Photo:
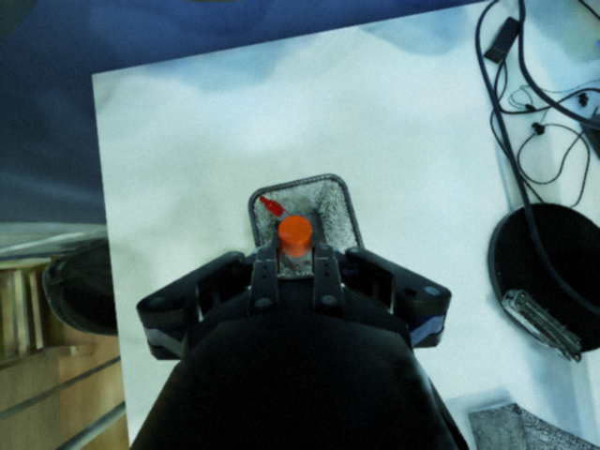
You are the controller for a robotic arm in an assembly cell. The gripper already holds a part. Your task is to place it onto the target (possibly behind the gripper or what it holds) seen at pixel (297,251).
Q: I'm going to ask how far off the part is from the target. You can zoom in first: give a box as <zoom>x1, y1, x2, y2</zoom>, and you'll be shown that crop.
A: <zoom>240, 200, 340, 300</zoom>
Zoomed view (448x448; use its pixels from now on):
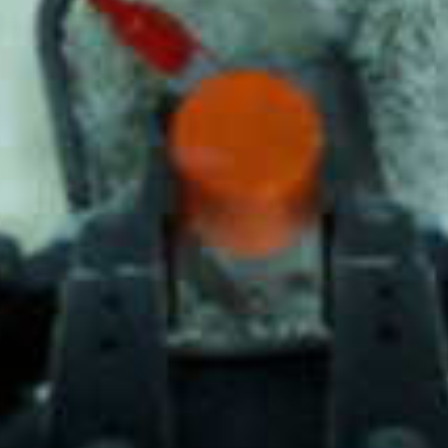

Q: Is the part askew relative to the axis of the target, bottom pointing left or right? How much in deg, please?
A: right, 2 degrees

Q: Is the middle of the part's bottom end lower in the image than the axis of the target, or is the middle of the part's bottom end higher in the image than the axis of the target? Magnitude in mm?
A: higher, 7.1 mm

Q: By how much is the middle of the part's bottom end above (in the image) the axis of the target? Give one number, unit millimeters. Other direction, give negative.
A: 7.1

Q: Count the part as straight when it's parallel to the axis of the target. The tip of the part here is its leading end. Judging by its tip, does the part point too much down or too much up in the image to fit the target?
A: down

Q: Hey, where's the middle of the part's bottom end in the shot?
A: (249, 193)

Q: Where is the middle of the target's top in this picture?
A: (257, 231)

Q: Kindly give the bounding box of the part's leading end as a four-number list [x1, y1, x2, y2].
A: [181, 135, 316, 256]

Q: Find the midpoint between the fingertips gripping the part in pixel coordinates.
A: (248, 182)

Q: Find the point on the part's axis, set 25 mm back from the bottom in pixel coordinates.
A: (245, 130)

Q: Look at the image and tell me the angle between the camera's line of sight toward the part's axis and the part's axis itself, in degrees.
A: 26 degrees

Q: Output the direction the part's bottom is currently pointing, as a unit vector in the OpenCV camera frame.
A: [0.01, 0.52, 0.85]

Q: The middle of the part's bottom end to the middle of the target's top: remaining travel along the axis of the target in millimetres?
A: Can't tell exactly from nearly end-on: about 0 to 20 mm. A side view would help.

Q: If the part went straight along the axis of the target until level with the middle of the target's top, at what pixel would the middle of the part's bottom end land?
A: (248, 198)

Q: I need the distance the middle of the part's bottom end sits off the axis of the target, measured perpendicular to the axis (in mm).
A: 7.4 mm
